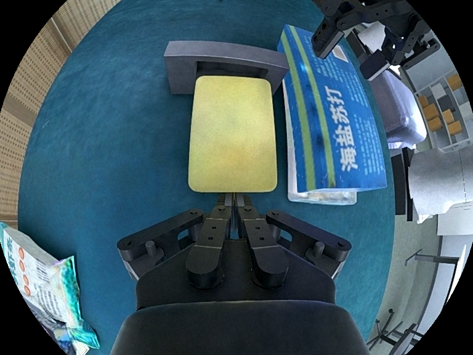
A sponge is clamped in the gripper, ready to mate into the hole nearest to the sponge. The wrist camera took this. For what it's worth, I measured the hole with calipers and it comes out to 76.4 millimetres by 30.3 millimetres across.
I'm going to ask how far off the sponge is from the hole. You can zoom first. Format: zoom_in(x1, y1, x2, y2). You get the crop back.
zoom_in(120, 10, 310, 200)
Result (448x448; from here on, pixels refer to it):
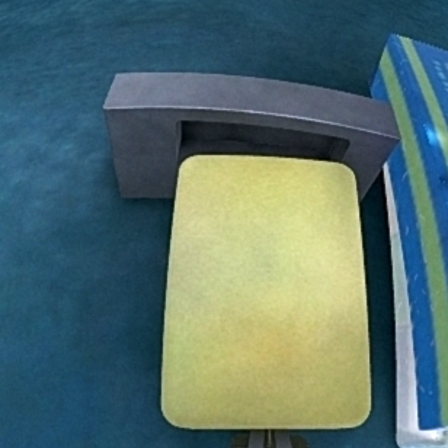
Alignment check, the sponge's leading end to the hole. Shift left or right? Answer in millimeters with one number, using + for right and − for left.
-2.5
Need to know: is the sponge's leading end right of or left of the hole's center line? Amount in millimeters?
right, 2.5 mm
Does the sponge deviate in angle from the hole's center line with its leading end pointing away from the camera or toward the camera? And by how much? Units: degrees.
toward, 4°
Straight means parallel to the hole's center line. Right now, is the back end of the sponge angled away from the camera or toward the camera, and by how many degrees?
Away from the camera, 4 degrees
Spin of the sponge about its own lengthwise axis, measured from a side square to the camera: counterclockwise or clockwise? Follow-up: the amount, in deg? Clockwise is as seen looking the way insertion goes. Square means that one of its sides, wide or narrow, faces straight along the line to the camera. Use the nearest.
clockwise, 5°
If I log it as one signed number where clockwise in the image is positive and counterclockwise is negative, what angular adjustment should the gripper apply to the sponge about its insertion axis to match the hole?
5°
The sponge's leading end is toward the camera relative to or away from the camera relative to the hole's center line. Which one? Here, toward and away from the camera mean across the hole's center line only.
away
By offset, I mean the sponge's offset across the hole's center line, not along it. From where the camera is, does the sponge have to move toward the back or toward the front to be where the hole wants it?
front
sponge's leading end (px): (266, 173)
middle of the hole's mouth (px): (260, 149)
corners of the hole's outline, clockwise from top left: (175, 120), (352, 139), (331, 180), (176, 165)
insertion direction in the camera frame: [-0.01, -0.98, 0.17]
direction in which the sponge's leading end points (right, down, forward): [0.00, -0.99, 0.10]
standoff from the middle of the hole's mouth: 12.7 mm
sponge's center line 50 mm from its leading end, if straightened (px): (266, 269)
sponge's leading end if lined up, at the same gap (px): (260, 169)
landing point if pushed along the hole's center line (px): (266, 153)
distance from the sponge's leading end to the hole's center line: 3.9 mm
